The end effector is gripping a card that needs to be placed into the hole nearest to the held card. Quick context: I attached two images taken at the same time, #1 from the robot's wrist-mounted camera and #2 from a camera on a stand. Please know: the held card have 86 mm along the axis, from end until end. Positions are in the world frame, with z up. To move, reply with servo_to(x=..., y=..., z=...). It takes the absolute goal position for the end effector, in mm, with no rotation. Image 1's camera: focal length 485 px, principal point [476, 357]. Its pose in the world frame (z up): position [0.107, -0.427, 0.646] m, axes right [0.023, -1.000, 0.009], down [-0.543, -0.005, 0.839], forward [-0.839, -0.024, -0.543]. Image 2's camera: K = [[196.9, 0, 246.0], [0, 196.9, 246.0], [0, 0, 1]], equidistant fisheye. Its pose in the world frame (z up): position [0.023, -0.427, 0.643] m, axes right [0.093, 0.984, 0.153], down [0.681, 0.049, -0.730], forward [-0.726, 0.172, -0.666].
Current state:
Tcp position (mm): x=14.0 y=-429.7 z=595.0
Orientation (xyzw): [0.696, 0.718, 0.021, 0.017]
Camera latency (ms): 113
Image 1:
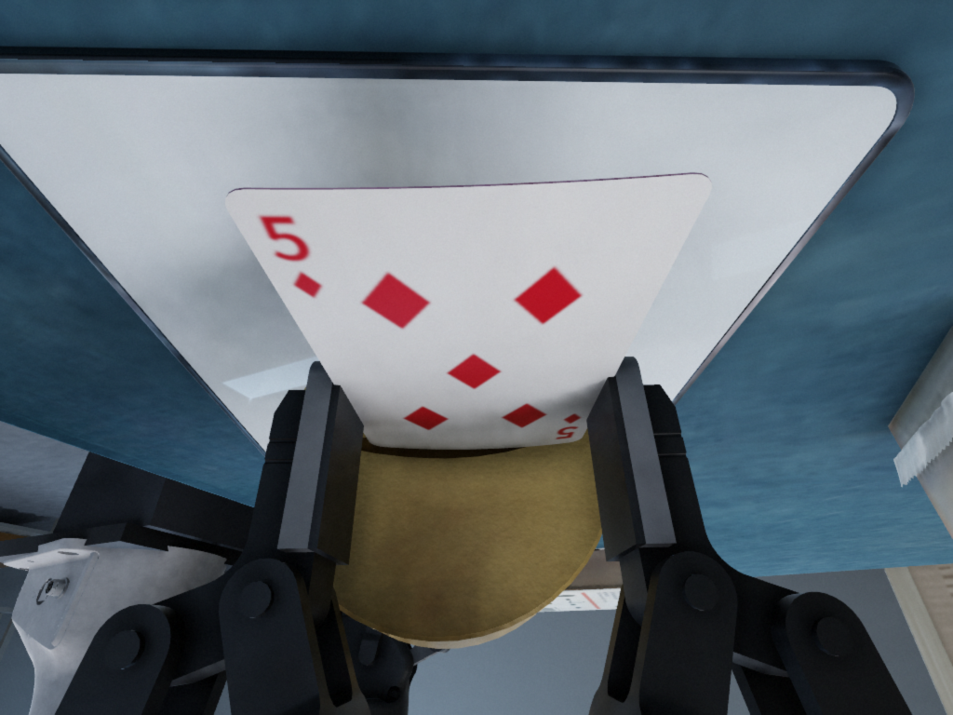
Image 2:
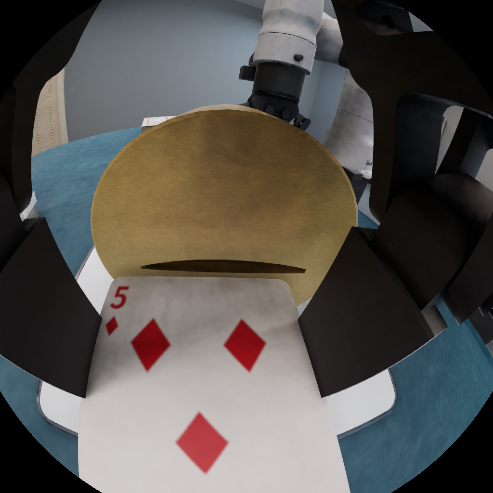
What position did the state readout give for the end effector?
x=14.0 y=-429.7 z=595.0

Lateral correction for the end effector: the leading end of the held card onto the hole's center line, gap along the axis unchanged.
servo_to(x=14.0, y=-421.5, z=592.2)

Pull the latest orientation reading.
[0.696, 0.718, 0.021, 0.017]
